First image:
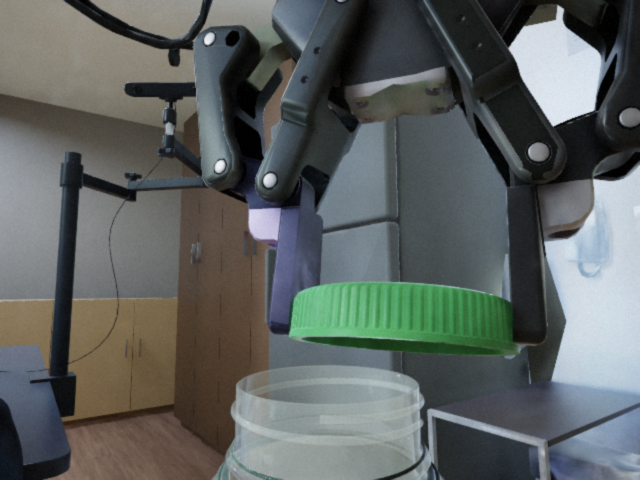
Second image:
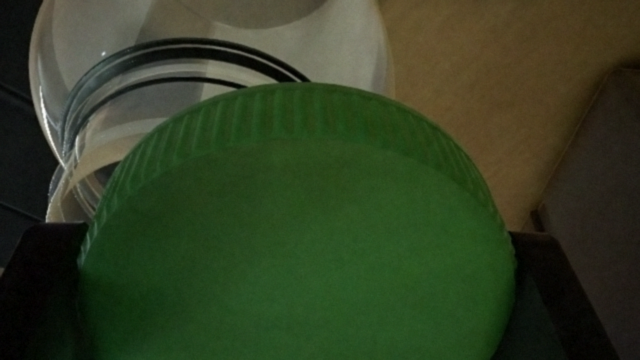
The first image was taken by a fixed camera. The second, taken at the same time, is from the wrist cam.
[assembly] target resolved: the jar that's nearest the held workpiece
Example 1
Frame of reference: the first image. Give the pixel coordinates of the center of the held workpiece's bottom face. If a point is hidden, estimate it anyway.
(398,346)
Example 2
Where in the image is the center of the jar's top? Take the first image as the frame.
(327,380)
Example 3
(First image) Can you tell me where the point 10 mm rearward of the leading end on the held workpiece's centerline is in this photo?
(399,309)
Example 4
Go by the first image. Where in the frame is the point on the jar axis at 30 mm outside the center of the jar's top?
(326,267)
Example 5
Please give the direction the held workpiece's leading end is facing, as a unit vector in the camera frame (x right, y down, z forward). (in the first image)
[-0.08, 0.96, -0.28]
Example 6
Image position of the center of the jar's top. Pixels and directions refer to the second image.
(194,252)
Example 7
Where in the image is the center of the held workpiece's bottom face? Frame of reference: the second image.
(299,265)
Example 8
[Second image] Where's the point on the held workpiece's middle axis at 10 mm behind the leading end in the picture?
(300,315)
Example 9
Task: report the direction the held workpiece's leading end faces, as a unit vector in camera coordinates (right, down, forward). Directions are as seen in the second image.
[-0.05, -0.55, 0.83]
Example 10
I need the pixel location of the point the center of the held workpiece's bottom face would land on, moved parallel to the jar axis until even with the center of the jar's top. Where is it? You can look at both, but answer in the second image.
(298,222)
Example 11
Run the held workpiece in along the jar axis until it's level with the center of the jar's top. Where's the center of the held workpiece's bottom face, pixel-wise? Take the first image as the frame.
(399,379)
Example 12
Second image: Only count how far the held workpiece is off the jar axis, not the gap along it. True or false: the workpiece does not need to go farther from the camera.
False
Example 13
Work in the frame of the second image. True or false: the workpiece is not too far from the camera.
True
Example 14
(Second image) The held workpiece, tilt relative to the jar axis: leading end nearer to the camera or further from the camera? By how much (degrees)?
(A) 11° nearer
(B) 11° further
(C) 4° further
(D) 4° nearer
B
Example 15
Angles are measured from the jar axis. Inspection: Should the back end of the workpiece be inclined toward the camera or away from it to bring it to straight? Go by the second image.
The back end should be inclined 11° away from the camera.
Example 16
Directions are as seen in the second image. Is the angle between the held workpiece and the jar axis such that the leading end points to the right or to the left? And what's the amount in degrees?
0°
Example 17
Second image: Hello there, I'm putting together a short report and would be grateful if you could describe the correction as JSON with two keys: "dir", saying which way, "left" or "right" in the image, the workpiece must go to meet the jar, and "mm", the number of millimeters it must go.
{"dir": "left", "mm": 16.8}
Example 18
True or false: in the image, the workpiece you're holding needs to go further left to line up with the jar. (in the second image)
True
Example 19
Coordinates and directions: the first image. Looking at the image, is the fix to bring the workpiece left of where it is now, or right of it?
The fix is to bring it left.
